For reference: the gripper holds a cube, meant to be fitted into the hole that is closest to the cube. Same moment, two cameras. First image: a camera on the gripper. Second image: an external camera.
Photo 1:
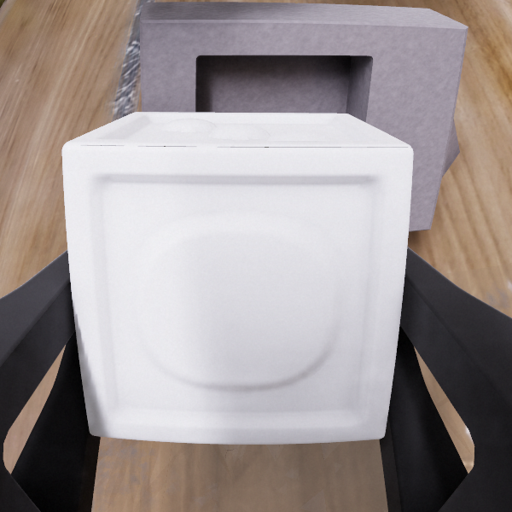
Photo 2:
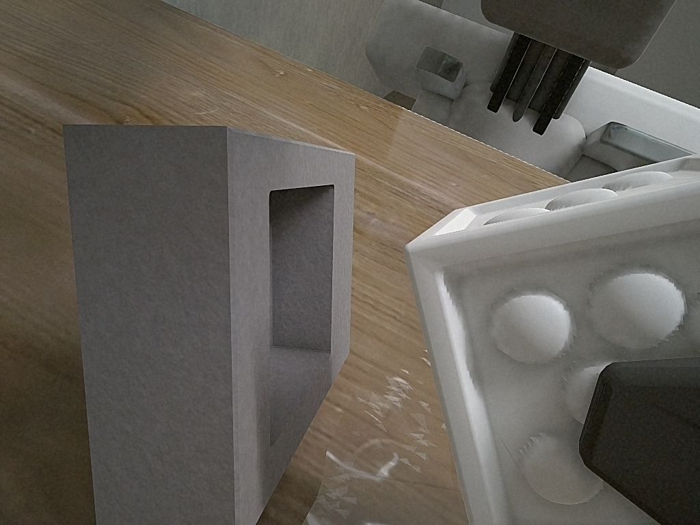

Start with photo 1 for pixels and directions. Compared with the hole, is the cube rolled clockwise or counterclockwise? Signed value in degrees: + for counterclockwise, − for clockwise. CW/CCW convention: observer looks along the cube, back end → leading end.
1
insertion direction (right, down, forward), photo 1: [-0.14, -0.38, 0.91]
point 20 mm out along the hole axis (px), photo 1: [296, 169]
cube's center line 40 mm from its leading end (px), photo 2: [693, 323]
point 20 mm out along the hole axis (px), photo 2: [385, 300]
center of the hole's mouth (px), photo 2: [307, 294]
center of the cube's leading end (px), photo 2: [461, 350]
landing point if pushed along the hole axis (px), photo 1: [223, 153]
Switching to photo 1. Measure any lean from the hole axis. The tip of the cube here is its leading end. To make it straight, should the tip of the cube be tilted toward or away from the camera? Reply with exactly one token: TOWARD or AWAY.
TOWARD
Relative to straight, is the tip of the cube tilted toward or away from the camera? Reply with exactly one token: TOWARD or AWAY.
AWAY
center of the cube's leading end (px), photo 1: [240, 220]
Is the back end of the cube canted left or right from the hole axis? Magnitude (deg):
left, 2°
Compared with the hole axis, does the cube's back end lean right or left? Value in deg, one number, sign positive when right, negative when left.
-2
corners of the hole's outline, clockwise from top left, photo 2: [268, 190], [334, 184], [330, 355], [270, 450]
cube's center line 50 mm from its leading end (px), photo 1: [236, 306]
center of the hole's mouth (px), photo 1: [282, 139]
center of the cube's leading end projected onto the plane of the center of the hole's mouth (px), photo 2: [284, 333]
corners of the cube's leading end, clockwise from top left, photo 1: [131, 111], [350, 113], [340, 315], [139, 314]
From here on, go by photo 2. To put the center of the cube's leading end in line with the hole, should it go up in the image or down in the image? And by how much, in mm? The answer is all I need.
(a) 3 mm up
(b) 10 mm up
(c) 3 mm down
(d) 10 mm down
b
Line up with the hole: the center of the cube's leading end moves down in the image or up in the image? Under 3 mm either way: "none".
up
